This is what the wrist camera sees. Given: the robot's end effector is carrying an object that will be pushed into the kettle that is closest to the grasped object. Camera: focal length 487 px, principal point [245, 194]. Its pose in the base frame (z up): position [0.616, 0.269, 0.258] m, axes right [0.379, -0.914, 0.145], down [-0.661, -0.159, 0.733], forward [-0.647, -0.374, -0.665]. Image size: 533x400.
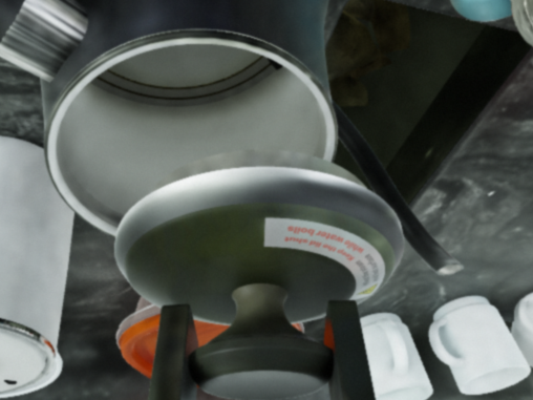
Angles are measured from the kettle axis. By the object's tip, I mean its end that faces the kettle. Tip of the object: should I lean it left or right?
Left.
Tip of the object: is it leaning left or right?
Right.
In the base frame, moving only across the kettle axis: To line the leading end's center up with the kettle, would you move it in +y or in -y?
+y
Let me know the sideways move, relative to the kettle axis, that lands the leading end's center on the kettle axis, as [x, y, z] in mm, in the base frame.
[11.0, 22.0, 0.0]
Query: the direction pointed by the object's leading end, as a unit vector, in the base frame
[0.16, -0.07, -0.98]
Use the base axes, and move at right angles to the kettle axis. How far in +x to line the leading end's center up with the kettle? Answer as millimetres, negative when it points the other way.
11
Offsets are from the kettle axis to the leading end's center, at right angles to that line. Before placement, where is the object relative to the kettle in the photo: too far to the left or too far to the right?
It's too far to the right.
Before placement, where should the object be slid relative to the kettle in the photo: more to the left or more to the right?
It should be slid more to the left.
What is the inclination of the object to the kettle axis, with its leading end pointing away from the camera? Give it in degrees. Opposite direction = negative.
-7
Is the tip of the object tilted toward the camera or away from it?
toward
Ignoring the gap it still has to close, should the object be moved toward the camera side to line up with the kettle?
Yes
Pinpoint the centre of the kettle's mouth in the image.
[197, 165]
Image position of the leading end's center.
[257, 222]
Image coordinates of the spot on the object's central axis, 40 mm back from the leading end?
[261, 355]
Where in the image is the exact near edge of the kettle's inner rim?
[171, 45]
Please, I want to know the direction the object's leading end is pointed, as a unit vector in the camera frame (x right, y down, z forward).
[-0.01, -0.82, 0.57]
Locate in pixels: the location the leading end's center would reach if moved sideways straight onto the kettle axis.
[200, 185]
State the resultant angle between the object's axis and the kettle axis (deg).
10°
